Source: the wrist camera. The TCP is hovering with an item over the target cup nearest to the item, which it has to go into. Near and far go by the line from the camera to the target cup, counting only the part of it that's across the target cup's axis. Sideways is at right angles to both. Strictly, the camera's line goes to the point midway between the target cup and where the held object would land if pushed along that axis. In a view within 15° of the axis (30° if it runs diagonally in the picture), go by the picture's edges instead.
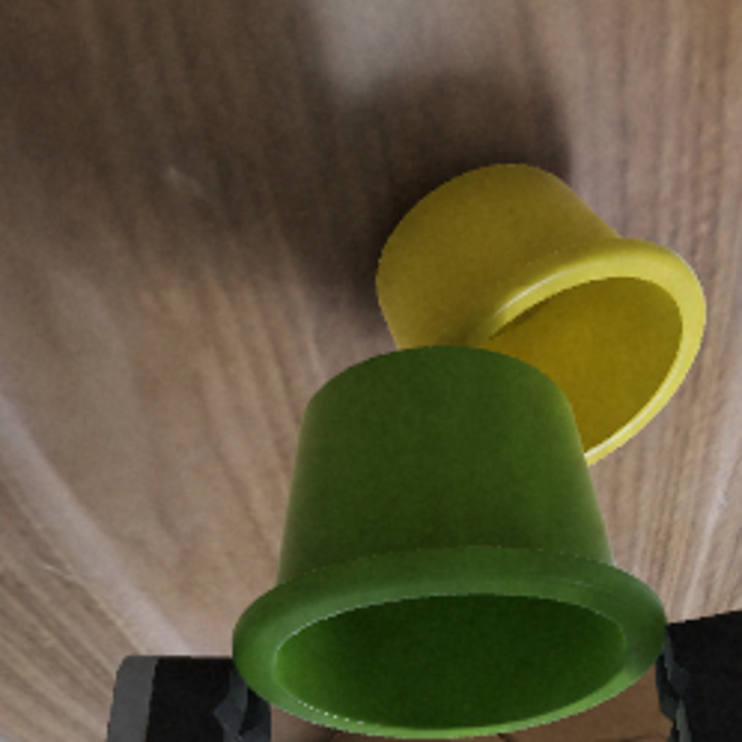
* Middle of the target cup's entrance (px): [569, 386]
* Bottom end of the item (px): [436, 438]
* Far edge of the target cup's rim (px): [598, 447]
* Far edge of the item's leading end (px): [482, 507]
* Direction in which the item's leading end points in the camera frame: [-0.07, -0.59, 0.81]
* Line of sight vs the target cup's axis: 56°
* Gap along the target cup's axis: 8 mm
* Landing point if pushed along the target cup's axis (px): [418, 402]
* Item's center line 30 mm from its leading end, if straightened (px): [528, 610]
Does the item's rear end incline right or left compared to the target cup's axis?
Left
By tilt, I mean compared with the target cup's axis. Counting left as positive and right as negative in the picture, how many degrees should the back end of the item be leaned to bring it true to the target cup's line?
-18°
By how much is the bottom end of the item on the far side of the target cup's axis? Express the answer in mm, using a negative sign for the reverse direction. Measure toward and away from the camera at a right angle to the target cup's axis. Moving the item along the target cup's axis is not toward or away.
-17
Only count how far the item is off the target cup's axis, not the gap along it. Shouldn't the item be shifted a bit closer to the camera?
No
